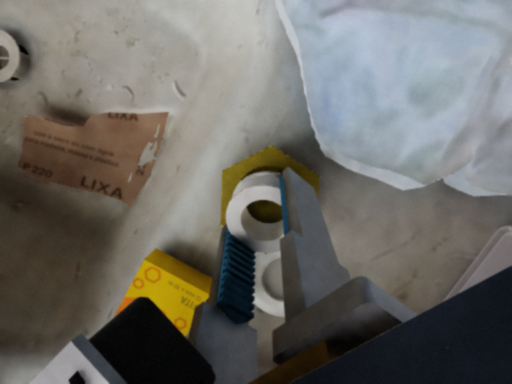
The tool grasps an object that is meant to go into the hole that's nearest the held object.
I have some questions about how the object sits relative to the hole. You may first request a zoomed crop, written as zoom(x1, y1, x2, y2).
zoom(220, 120, 360, 260)
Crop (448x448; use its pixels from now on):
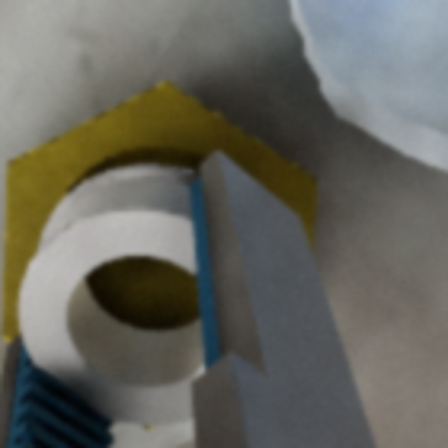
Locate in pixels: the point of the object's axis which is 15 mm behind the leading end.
(143, 321)
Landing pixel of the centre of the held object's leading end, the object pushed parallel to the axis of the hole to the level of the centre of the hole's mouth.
(153, 260)
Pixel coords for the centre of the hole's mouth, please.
(157, 259)
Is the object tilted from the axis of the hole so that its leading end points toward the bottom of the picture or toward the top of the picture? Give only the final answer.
Up
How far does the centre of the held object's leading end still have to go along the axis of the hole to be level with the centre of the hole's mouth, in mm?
Can't tell exactly when looking along the axis: roughly 7 to 25 mm. A side view would help.
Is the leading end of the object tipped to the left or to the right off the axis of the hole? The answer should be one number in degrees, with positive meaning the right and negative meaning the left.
5.3
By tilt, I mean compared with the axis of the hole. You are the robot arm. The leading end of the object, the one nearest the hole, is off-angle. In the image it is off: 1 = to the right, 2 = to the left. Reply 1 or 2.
1
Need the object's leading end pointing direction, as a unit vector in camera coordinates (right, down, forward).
[0.13, -0.45, 0.88]
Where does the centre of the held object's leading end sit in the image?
(153, 270)
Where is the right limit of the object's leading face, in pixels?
(271, 277)
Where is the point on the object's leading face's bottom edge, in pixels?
(156, 367)
